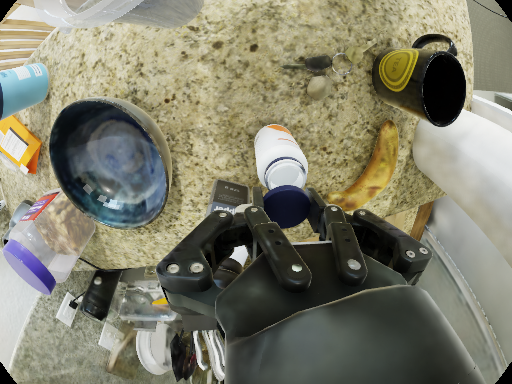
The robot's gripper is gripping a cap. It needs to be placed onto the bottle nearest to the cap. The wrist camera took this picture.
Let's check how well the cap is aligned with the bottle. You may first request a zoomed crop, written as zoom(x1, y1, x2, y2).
zoom(220, 130, 330, 240)
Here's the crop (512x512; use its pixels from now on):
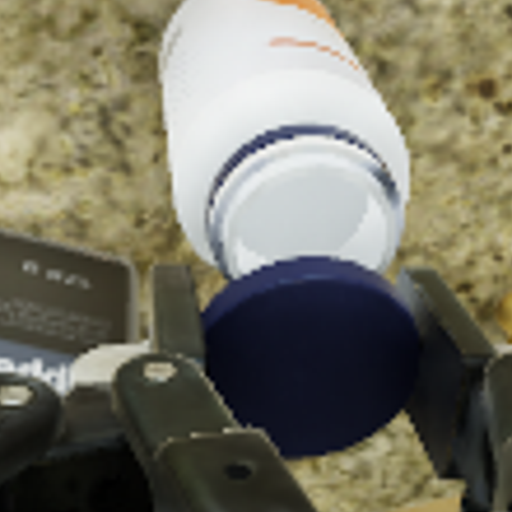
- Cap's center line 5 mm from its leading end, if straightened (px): (306, 371)

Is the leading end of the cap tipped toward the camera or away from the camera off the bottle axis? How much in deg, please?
1° toward

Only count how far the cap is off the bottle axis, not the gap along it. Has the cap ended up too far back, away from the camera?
Yes

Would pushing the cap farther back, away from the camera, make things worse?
Yes
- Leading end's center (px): (302, 352)
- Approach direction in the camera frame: [-0.04, -0.55, 0.83]
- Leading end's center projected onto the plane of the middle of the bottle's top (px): (278, 261)

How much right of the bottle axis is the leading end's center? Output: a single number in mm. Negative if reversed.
-7.0

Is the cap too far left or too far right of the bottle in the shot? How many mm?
Left, 7.0 mm
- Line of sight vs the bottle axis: 33°
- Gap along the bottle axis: 28.4 mm
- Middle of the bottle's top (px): (312, 243)
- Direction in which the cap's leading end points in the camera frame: [-0.04, -0.57, 0.82]
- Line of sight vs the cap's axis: 40°
